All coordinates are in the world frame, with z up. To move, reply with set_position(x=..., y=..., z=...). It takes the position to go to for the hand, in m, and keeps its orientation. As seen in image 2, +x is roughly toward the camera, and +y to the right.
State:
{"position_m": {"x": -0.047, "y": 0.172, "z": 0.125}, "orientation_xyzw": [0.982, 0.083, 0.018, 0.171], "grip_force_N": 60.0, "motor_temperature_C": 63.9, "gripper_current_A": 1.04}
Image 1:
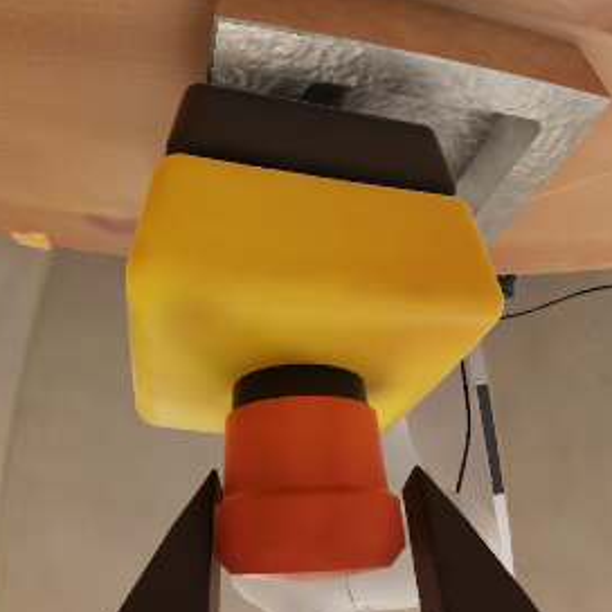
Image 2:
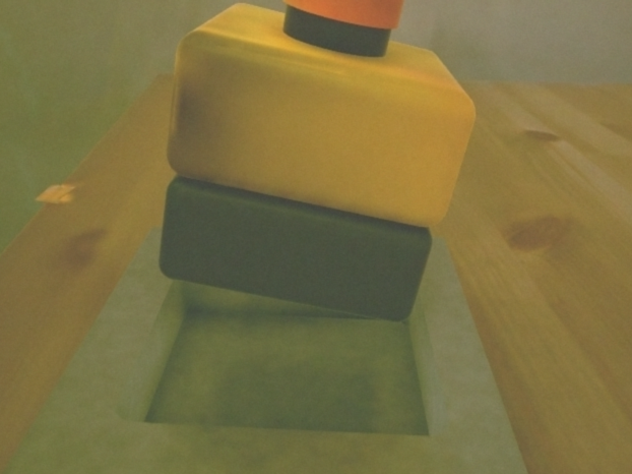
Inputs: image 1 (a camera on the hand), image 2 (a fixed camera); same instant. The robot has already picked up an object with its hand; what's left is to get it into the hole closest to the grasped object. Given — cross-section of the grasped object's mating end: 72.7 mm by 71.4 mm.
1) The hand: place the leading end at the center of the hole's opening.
set_position(x=-0.012, y=0.174, z=0.118)

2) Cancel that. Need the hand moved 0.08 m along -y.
set_position(x=-0.047, y=0.092, z=0.125)
